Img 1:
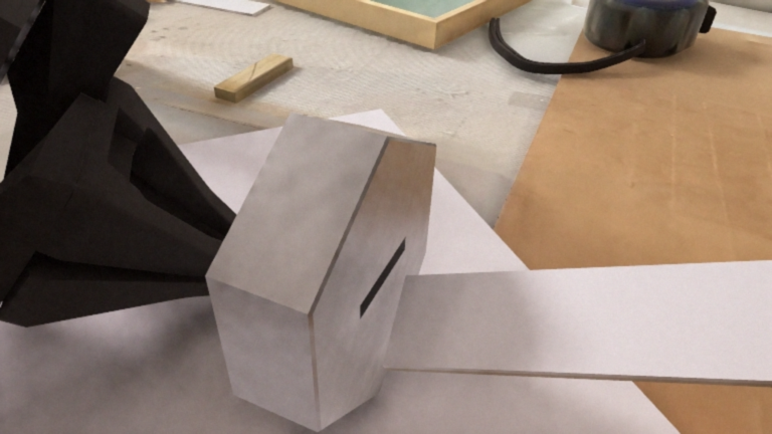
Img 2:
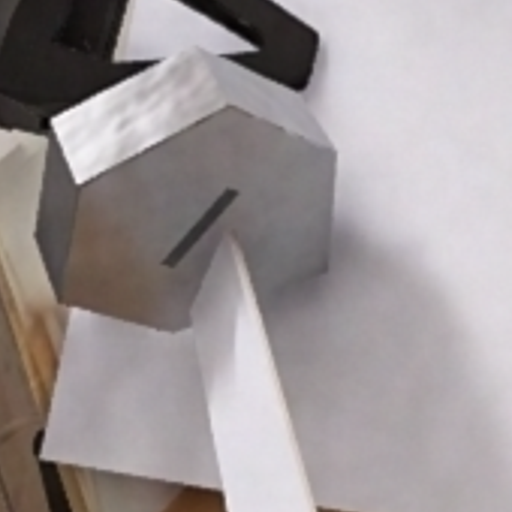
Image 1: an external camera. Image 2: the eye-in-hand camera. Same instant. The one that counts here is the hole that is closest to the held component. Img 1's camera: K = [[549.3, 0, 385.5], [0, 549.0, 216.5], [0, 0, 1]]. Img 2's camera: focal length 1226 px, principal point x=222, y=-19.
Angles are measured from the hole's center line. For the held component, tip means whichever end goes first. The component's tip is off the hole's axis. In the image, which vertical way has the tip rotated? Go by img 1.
Down
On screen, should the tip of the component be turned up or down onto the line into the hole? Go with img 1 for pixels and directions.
up
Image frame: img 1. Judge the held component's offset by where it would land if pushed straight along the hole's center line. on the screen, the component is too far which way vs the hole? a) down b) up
a
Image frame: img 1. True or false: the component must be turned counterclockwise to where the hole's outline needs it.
False
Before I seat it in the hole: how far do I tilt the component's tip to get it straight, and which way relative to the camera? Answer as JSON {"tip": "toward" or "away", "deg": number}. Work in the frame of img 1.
{"tip": "toward", "deg": 13}
